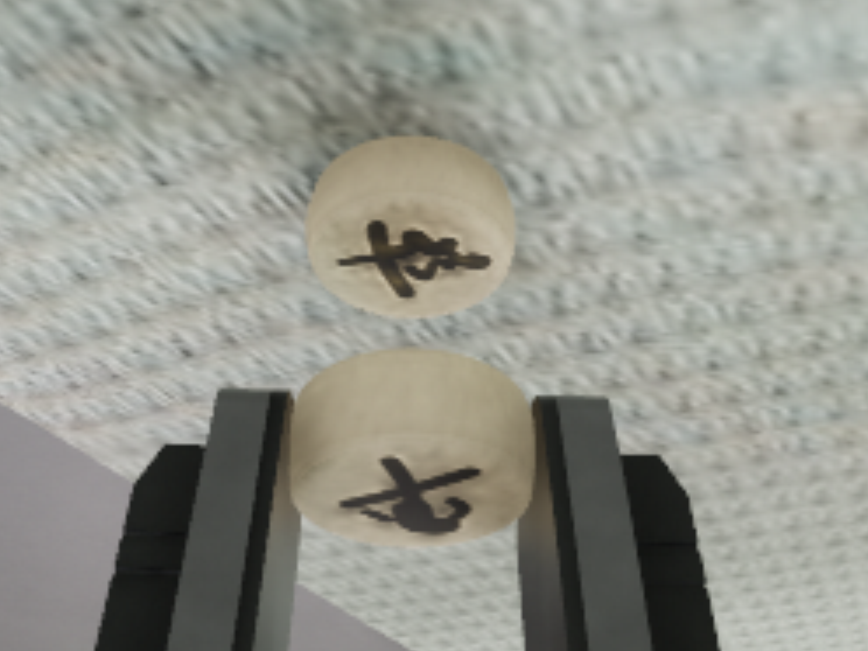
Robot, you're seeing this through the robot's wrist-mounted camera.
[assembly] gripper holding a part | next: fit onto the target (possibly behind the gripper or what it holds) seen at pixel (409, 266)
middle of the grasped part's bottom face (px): (411, 407)
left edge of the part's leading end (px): (293, 405)
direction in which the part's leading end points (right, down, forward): [0.04, -0.88, 0.47]

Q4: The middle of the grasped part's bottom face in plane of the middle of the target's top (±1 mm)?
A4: no
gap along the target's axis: 2.27 cm
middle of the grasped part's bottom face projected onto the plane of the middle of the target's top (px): (415, 232)

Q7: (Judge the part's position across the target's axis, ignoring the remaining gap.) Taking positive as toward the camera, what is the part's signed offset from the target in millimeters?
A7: +6.4 mm

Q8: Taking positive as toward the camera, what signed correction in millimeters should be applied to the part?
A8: -6.4 mm

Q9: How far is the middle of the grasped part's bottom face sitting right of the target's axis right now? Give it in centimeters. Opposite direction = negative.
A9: 0.06
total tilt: 1 degree
